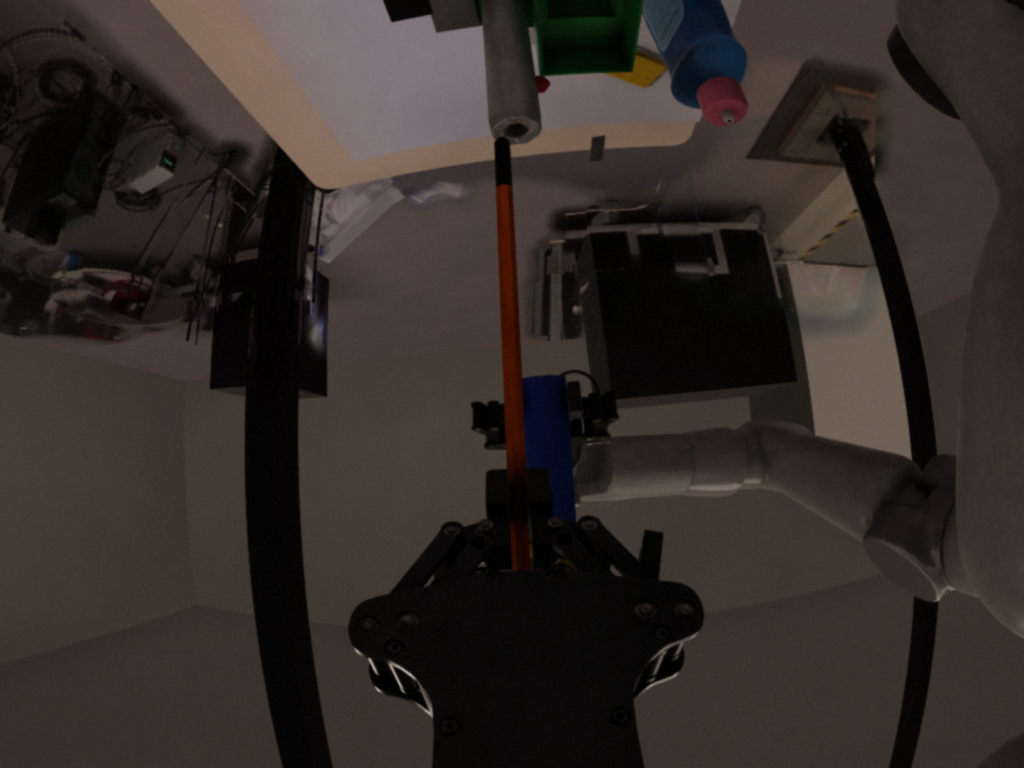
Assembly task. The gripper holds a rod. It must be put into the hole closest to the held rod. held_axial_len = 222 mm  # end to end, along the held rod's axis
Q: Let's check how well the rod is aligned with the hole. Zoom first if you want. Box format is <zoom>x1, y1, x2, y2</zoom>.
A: <zoom>440, 90, 540, 190</zoom>
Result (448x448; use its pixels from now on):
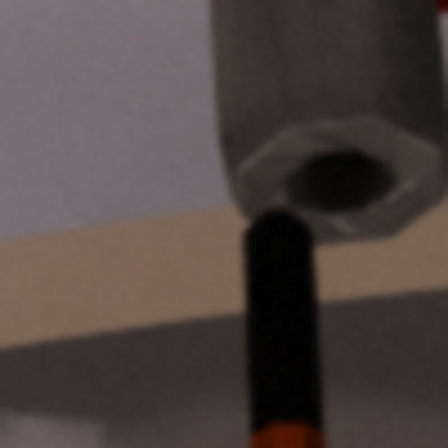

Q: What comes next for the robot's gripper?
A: Shift the rod 7 mm right and 4 mm away from the camera. Then push it straight in.
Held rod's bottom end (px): (277, 219)
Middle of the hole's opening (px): (341, 185)
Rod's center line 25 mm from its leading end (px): (286, 420)
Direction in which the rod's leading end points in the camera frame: [-0.04, -0.98, 0.17]
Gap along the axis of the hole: 7 mm
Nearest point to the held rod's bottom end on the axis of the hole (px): (346, 237)
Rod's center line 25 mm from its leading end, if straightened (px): (293, 421)
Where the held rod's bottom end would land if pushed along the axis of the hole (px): (273, 167)
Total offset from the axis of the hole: 8 mm
